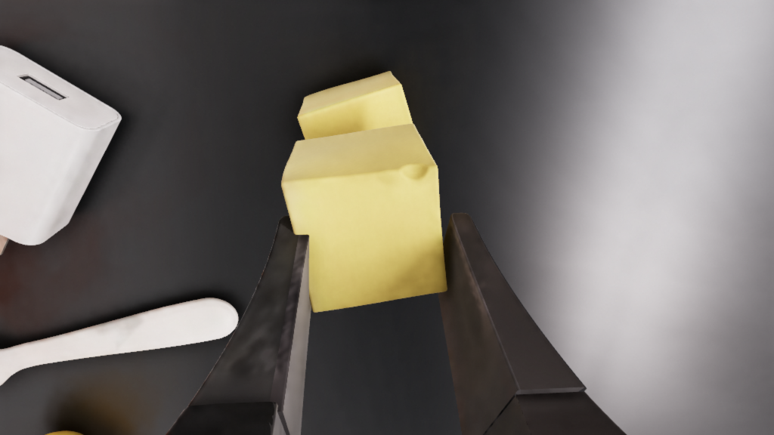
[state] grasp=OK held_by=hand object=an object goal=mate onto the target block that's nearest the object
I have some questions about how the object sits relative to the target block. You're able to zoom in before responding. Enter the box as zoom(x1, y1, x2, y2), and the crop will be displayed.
zoom(220, 40, 490, 310)
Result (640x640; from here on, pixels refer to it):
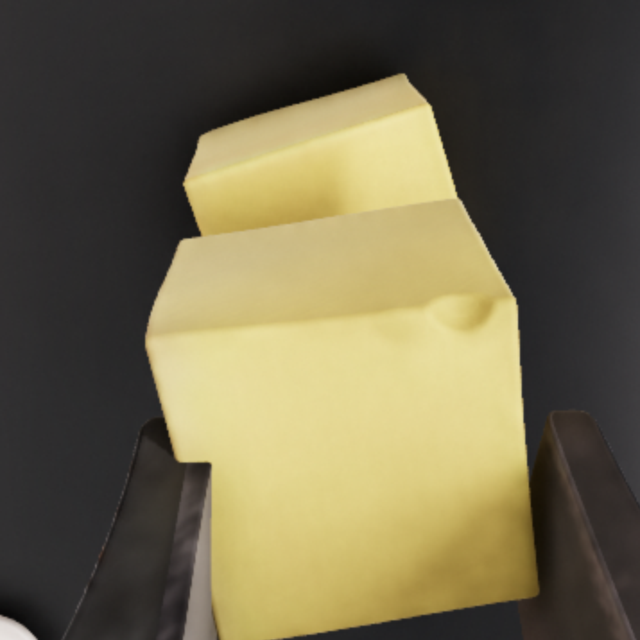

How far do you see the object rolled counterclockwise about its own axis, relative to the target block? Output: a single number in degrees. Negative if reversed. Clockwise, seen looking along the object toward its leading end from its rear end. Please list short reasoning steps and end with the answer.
Across its leading end, its midline runs from [208, 372] to [478, 328]
Matched to the target block, that would run from [213, 387] to [475, 312]
So it's rolled about 7° clockwise
Answer: -7

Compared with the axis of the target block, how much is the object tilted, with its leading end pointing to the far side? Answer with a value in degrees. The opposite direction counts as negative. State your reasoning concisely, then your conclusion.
If it were straight, the object would be seen about 19° from end-on
It's seen about 22° from end-on
Its rear end leans 22 - 19 = 3° to the far side, so its leading end points to the near side
Answer: -3

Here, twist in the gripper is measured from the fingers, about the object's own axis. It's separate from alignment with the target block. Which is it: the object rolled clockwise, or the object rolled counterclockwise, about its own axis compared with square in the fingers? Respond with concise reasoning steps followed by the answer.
Across its leading end, its midline runs from [208, 372] to [478, 328]
Square in the fingers, that would run from [205, 349] to [478, 351]
So it's rolled about 10° counterclockwise
Answer: counterclockwise

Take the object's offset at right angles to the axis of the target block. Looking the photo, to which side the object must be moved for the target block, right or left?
Right

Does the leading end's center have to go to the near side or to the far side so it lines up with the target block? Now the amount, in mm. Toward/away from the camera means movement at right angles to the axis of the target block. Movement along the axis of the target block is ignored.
near side, 6.5 mm

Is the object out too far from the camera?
Yes
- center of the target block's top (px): [344, 265]
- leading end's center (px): [343, 350]
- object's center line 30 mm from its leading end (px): [355, 463]
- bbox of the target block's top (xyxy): [180, 103, 495, 411]
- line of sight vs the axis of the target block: 15°
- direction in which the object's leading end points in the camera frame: [-0.08, -0.43, 0.90]

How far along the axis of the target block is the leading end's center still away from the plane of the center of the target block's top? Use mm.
Hard to tell from nearly end-on: about 11 to 27 mm. A look from the side would help.
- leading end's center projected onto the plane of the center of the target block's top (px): [340, 311]
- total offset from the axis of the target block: 6.6 mm
